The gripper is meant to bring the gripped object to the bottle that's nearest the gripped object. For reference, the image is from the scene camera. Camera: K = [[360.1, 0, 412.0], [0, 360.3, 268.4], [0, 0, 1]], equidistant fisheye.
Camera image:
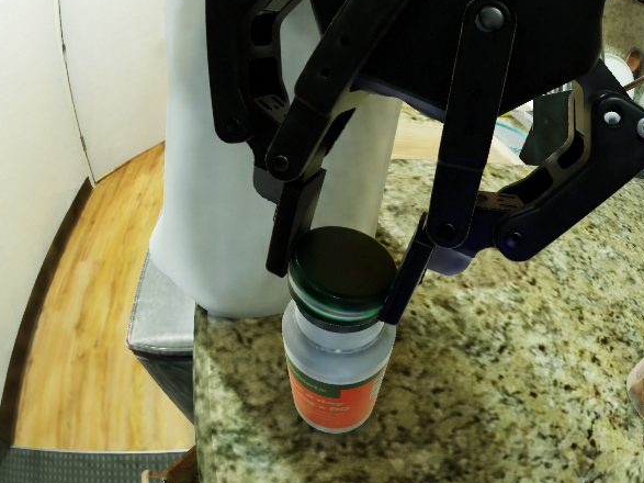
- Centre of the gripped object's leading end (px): (338, 285)
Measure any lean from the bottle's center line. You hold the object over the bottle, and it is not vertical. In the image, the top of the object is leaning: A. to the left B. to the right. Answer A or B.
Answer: B
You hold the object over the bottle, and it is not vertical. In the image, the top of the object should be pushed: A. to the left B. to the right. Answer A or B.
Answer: A
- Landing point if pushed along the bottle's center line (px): (337, 292)
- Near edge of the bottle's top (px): (339, 333)
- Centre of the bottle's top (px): (342, 292)
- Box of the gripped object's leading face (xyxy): [286, 250, 387, 327]
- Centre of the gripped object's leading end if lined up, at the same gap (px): (342, 285)
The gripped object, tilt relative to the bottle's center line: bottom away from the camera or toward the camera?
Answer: Toward
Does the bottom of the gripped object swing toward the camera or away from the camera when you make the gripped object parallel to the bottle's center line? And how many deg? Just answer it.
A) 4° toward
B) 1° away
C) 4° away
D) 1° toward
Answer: C
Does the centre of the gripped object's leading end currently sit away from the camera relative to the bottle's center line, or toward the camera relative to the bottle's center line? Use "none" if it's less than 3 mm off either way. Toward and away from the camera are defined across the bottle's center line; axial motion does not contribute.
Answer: none
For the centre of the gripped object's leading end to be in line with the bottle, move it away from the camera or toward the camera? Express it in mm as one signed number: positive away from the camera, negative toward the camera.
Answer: 0.1
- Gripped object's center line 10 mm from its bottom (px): (344, 266)
